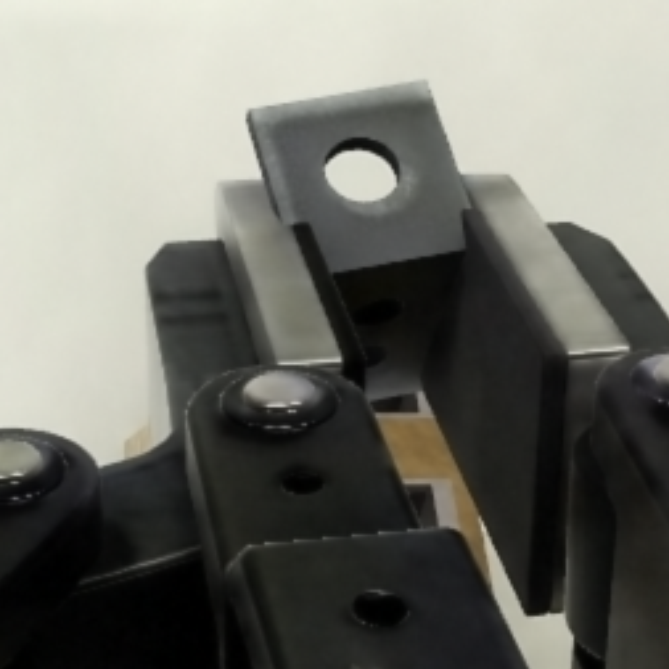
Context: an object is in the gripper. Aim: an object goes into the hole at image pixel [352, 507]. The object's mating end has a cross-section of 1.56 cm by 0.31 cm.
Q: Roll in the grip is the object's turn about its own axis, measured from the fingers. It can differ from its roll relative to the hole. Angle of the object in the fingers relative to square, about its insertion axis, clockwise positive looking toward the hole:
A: -8°
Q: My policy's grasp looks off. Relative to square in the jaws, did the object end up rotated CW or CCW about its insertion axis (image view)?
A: CCW
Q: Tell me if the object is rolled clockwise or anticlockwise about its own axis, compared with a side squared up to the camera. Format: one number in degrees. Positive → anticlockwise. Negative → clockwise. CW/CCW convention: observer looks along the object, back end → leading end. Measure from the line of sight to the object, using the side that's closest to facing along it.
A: 30
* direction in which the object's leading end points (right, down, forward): [-0.01, 0.48, 0.88]
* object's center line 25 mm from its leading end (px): [384, 256]
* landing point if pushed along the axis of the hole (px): [300, 542]
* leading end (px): [345, 390]
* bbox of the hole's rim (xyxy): [265, 484, 439, 532]
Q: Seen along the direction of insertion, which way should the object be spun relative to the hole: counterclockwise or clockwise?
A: It should be spun clockwise.
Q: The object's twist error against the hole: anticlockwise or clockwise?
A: The twist error is anticlockwise.
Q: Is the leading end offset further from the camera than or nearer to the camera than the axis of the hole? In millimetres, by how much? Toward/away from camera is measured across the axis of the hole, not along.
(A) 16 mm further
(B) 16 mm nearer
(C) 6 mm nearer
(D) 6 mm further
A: C
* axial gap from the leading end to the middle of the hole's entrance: 30 mm
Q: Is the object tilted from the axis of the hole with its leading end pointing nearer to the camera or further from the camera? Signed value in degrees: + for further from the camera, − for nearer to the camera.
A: 7
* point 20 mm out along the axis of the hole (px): [384, 408]
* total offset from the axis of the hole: 7 mm
